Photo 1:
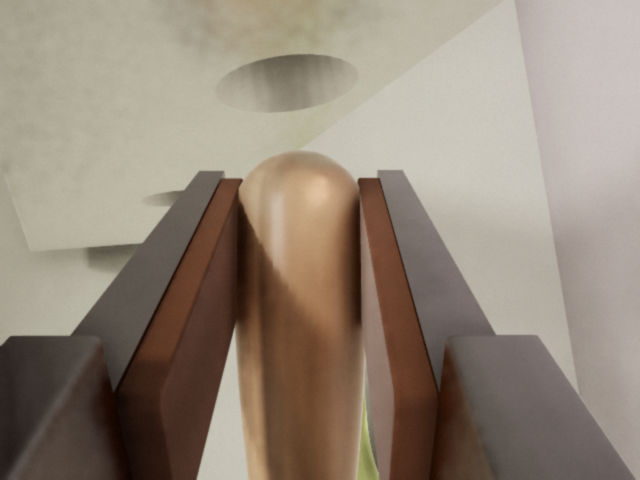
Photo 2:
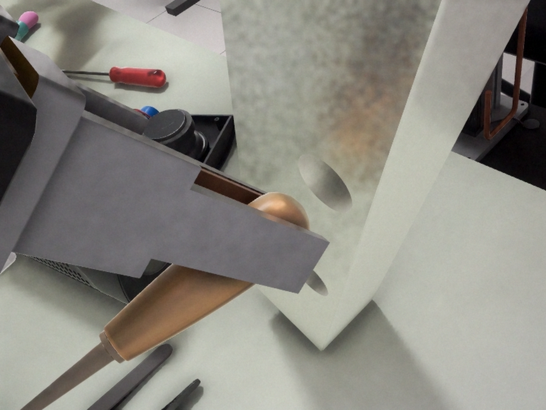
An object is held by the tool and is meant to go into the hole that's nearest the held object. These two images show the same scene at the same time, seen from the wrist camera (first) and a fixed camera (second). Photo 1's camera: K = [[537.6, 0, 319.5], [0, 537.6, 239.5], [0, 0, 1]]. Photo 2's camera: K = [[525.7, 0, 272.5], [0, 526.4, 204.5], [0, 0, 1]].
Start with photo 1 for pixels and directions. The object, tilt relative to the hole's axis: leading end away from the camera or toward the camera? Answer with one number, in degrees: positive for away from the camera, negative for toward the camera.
-0.9

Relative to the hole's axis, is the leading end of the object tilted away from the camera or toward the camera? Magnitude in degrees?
toward, 0.9°

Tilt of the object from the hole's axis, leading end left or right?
right

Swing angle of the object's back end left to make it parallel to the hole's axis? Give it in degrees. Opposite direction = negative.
-7.4

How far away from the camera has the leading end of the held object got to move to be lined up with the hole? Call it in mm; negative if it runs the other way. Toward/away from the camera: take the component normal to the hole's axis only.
0
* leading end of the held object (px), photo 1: [299, 152]
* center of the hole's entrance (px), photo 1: [287, 87]
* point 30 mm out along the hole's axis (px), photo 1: [314, 290]
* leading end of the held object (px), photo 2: [301, 206]
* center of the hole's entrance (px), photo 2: [324, 184]
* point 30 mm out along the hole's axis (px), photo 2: [247, 252]
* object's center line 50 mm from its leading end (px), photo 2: [152, 319]
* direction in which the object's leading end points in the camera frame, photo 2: [0.79, -0.58, 0.22]
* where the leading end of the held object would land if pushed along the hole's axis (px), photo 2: [325, 185]
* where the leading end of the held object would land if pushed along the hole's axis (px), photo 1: [291, 87]

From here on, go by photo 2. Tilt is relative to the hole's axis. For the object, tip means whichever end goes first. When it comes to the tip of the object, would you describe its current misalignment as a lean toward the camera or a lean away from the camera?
Toward

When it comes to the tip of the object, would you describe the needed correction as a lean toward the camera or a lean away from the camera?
Away
